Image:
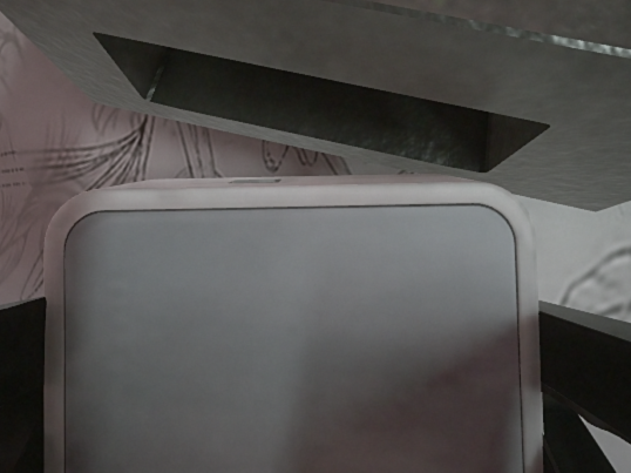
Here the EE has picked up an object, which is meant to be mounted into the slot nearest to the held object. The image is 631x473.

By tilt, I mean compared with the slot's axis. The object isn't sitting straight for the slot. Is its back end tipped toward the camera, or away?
Away
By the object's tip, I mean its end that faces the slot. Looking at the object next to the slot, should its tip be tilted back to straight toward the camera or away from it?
Its tip should be tilted back away from the camera.
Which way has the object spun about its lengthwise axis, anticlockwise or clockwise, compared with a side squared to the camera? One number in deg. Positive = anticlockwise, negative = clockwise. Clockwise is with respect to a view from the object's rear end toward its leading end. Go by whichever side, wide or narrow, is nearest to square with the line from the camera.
3
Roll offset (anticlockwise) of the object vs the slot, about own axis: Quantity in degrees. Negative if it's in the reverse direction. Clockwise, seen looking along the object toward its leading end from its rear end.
-1
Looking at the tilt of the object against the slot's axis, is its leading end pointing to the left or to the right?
Left
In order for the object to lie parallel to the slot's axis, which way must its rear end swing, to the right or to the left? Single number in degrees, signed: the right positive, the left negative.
-15
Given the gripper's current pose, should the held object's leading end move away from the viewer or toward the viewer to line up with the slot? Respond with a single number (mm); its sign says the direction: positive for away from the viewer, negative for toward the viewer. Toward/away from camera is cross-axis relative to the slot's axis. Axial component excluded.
-1.6
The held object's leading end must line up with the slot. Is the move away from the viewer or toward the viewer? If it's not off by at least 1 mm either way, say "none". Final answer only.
Toward
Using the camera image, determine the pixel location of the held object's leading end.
(290, 180)
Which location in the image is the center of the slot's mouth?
(310, 111)
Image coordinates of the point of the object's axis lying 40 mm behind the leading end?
(295, 435)
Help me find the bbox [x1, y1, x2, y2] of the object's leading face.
[64, 172, 511, 190]
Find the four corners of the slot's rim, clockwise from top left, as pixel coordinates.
(90, 30), (553, 124), (485, 174), (144, 101)
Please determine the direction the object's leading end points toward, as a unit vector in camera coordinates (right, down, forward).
[-0.02, -1.00, 0.04]
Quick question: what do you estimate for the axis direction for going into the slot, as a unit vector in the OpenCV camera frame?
[0.22, -0.90, 0.37]
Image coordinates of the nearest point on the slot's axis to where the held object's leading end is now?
(293, 177)
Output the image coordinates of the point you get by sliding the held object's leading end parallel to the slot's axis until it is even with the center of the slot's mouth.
(307, 114)
